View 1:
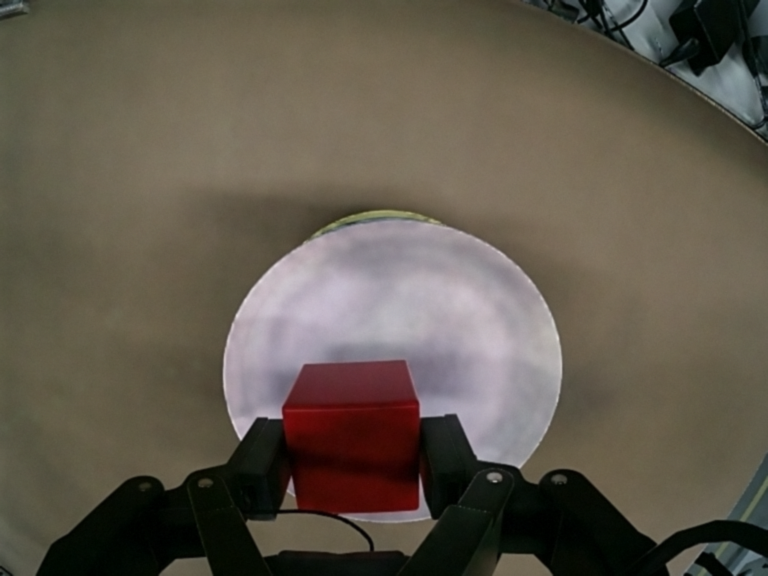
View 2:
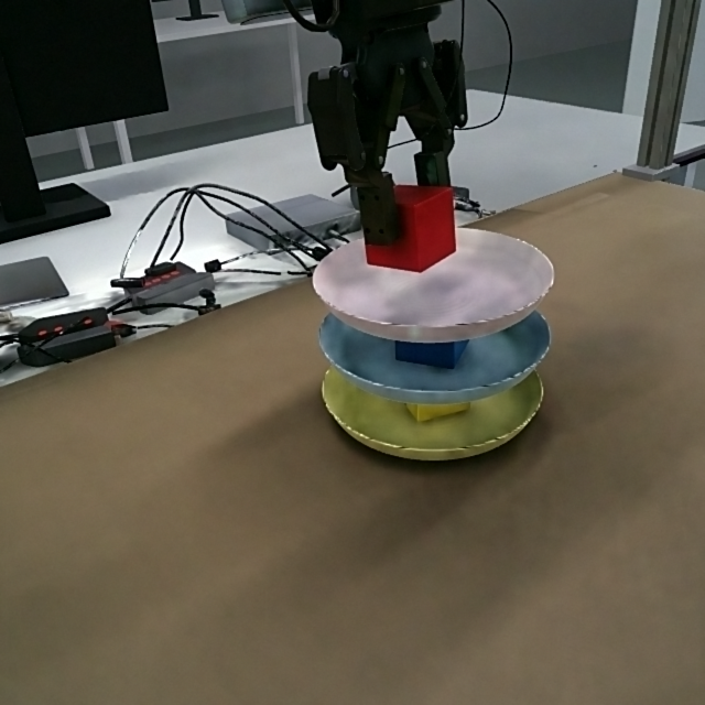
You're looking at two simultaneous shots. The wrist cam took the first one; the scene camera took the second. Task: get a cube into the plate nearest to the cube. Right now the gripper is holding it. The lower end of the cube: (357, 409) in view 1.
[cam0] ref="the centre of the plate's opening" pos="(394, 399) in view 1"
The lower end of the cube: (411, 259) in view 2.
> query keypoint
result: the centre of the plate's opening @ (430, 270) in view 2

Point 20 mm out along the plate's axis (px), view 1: (397, 419)
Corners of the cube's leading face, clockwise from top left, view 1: (302, 362), (406, 358), (408, 450), (312, 453)
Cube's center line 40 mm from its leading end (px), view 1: (355, 451)
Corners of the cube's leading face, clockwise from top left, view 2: (366, 265), (403, 245), (457, 252), (421, 273)
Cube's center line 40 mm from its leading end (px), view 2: (407, 207)
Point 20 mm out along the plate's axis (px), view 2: (430, 246)
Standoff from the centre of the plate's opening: 16 mm
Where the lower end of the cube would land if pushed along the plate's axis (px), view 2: (412, 278)
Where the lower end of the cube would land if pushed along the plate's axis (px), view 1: (358, 393)
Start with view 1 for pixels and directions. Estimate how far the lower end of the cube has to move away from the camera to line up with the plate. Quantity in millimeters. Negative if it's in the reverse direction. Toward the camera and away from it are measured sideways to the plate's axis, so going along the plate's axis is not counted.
4
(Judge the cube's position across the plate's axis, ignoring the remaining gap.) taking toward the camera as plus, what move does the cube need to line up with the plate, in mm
-4 mm
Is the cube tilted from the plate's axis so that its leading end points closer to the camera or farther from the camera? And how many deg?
Farther, 6°
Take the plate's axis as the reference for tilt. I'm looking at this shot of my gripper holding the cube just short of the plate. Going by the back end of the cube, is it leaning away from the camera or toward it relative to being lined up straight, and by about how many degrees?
Toward the camera, 6°
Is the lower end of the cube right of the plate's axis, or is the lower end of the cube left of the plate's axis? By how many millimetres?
Left, 19 mm
